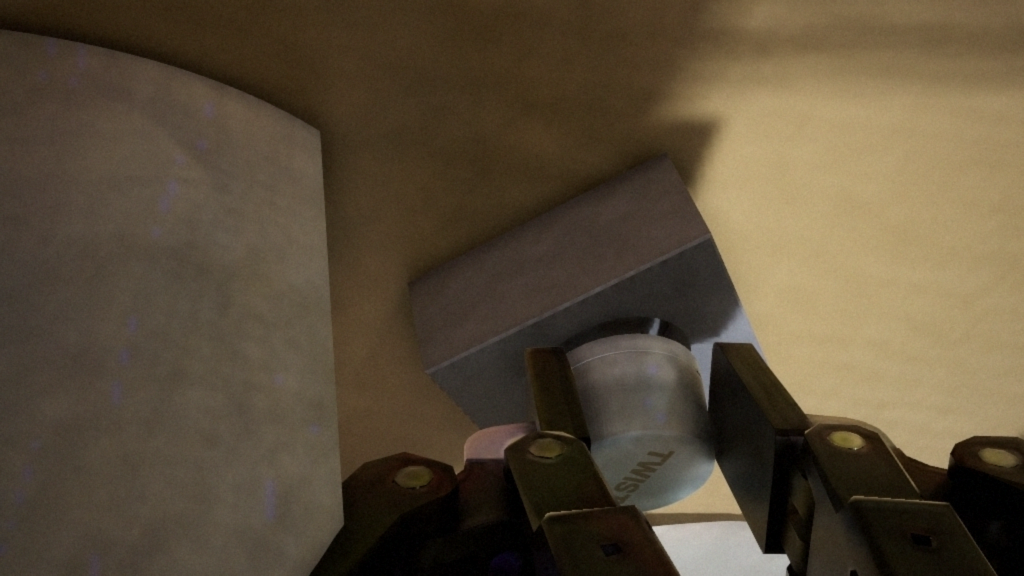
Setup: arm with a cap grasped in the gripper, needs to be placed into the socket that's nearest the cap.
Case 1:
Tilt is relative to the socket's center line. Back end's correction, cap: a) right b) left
a
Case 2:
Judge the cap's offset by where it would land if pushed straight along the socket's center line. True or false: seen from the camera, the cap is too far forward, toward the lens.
True
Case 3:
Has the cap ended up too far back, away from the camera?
No
